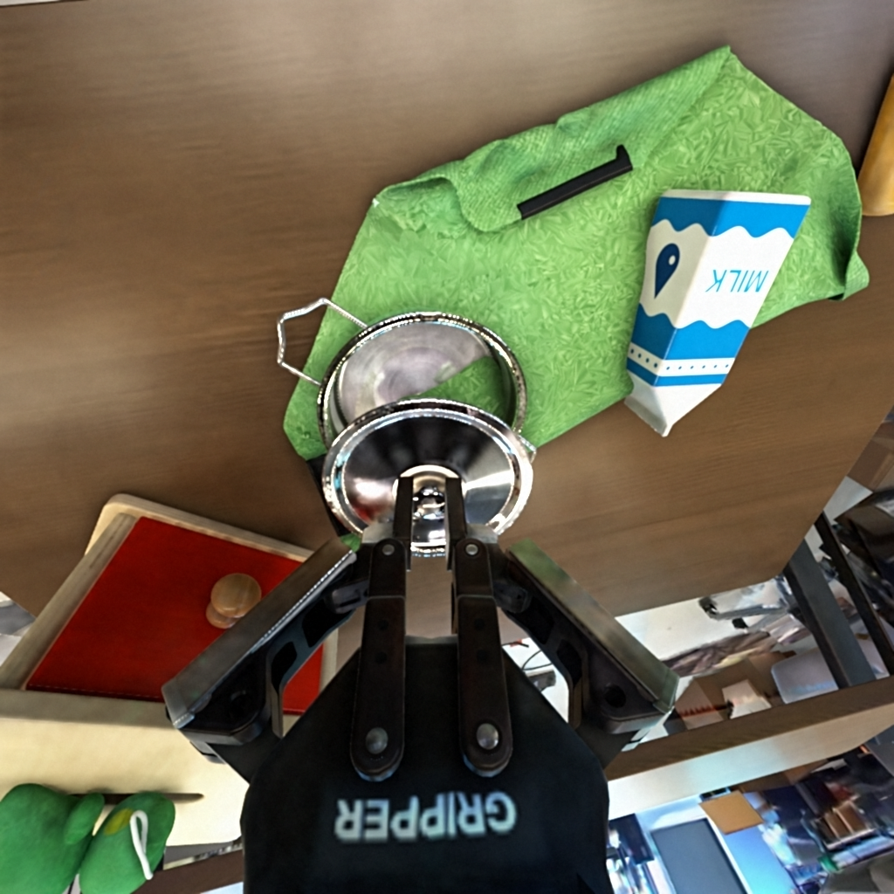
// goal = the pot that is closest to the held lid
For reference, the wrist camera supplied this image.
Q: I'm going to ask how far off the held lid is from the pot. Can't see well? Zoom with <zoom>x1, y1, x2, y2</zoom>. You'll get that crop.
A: <zoom>220, 310, 620, 710</zoom>
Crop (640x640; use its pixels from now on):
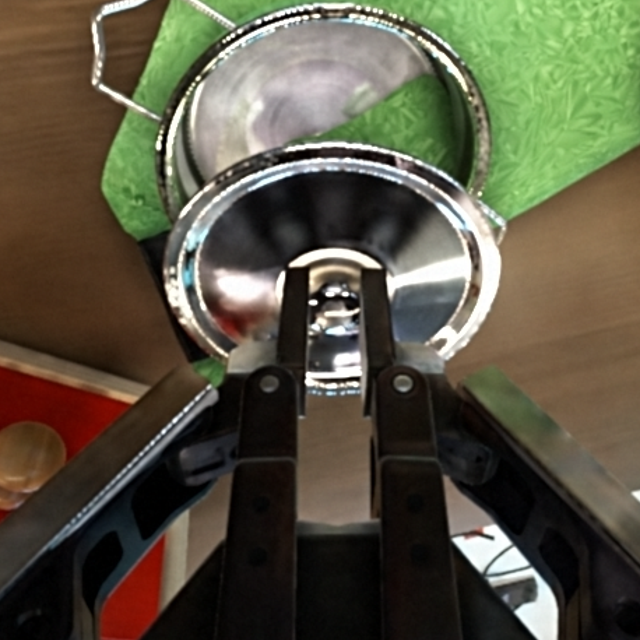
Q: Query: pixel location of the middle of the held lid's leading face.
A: (334, 283)
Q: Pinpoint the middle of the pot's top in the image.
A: (331, 175)
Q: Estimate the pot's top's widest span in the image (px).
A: 343
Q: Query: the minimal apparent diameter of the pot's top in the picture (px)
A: 295
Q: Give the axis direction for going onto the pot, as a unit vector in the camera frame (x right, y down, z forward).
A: [-0.17, -0.56, 0.81]
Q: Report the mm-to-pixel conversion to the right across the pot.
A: 3.4
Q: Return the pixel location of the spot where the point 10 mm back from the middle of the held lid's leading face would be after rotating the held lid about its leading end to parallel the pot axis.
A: (338, 305)
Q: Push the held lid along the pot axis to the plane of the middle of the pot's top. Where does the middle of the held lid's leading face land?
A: (328, 257)
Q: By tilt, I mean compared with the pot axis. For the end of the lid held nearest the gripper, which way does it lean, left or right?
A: left
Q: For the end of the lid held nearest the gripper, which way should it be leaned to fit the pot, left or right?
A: right
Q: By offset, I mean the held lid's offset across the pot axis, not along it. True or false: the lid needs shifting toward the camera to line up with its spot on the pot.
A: True
